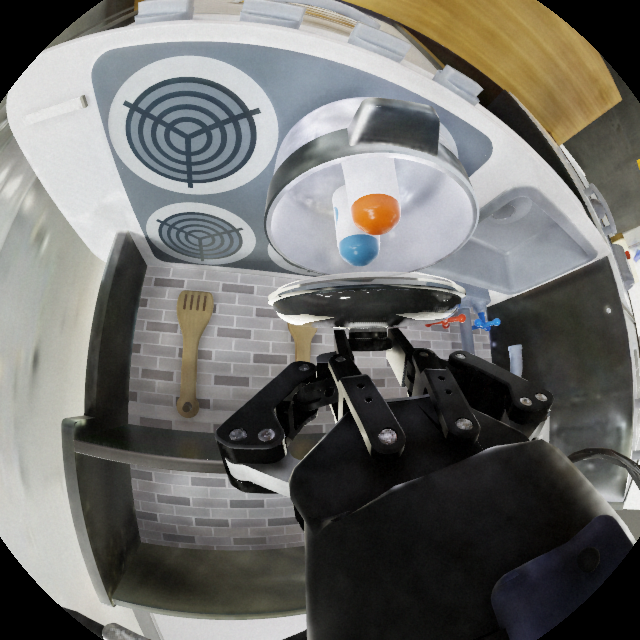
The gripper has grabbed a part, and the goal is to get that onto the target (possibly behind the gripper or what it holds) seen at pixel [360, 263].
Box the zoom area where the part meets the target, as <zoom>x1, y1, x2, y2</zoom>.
<zoom>200, 110, 510, 420</zoom>
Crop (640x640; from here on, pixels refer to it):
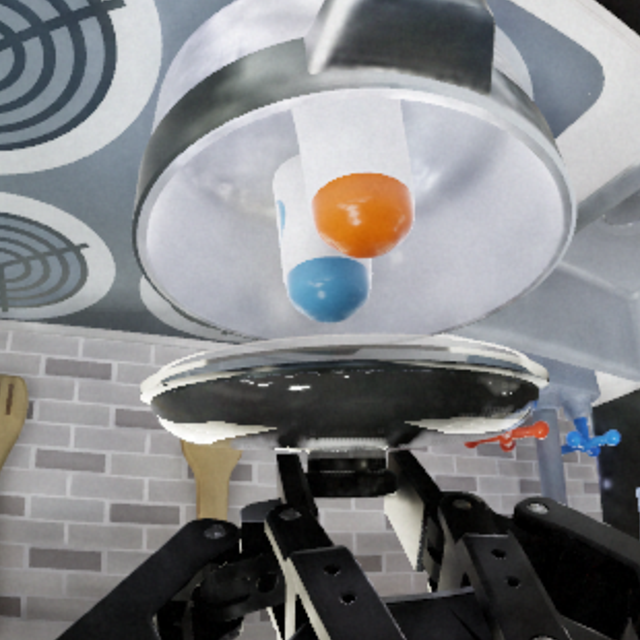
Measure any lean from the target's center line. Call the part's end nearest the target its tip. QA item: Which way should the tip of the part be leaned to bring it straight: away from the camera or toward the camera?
The tip should be leaned 11° away from the camera.
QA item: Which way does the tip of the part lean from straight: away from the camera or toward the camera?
The tip leans 11° toward the camera.
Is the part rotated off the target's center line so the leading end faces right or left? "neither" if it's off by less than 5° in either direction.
neither
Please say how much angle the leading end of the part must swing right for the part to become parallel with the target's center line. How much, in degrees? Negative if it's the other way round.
-1
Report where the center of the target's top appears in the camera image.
(330, 315)
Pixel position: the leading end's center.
(344, 380)
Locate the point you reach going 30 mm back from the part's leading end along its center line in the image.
(347, 479)
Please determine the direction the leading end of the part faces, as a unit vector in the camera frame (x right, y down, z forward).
[-0.01, -1.00, 0.08]
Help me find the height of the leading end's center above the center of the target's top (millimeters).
23.3 mm
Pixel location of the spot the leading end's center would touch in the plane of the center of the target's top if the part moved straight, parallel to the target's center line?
(339, 312)
